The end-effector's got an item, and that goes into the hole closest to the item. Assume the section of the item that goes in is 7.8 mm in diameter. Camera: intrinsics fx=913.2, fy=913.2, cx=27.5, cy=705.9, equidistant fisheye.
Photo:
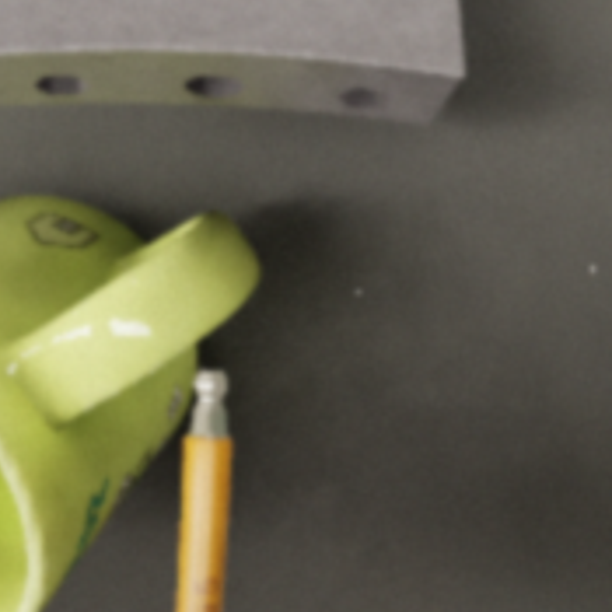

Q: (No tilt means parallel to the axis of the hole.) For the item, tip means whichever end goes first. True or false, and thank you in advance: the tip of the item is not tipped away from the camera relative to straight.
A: True
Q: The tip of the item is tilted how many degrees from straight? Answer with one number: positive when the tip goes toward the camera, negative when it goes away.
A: +5.8°
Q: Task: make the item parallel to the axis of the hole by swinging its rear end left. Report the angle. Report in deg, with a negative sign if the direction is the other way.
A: 0.2
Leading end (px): x=211, y=370
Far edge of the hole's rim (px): x=214, y=97
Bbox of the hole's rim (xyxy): [184, 75, 244, 97]
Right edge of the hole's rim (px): x=244, y=88
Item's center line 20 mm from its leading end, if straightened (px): x=206, y=491
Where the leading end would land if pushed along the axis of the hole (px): x=214, y=83
